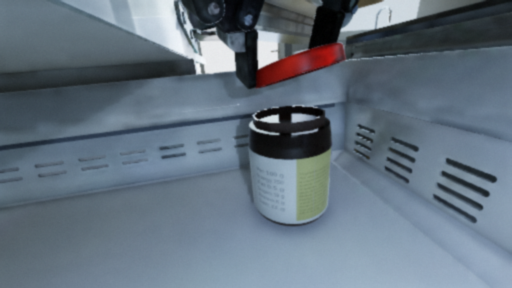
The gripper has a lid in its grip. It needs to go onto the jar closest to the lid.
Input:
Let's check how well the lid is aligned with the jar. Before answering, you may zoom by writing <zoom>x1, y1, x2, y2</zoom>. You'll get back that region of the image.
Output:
<zoom>200, 0, 390, 190</zoom>
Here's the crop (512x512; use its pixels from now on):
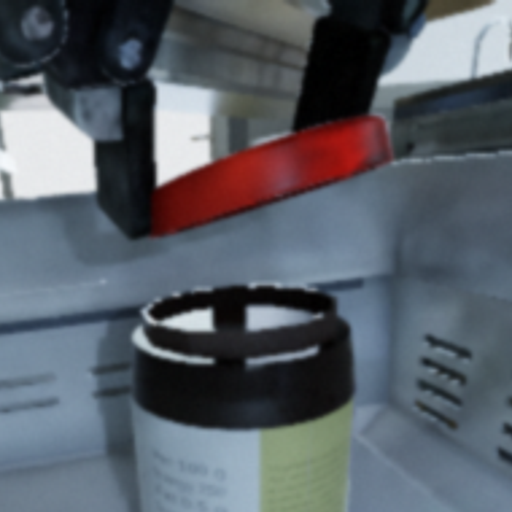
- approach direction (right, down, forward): [0.08, 0.93, 0.37]
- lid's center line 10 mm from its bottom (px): (255, 165)
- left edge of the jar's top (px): (143, 307)
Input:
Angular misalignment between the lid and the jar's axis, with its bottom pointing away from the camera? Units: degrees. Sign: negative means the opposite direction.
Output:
-5
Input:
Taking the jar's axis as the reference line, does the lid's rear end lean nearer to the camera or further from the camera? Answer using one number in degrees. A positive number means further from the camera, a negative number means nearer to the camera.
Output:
5
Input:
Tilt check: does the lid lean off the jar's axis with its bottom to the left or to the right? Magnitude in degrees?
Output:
right, 13 deg
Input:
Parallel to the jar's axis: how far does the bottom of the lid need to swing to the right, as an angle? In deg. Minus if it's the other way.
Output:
-13
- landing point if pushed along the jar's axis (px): (263, 305)
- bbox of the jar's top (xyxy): [141, 284, 338, 329]
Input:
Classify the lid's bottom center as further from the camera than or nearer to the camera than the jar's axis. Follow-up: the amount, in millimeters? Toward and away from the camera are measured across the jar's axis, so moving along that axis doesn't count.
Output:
Unclear from this view: probably between 8.0 mm nearer and 7.0 mm further. A closer look or another angle would help.
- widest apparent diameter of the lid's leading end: 257 px
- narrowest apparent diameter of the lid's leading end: 7 px
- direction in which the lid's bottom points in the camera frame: [0.29, 0.93, 0.24]
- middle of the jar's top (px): (237, 303)
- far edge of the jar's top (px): (239, 284)
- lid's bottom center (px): (264, 203)
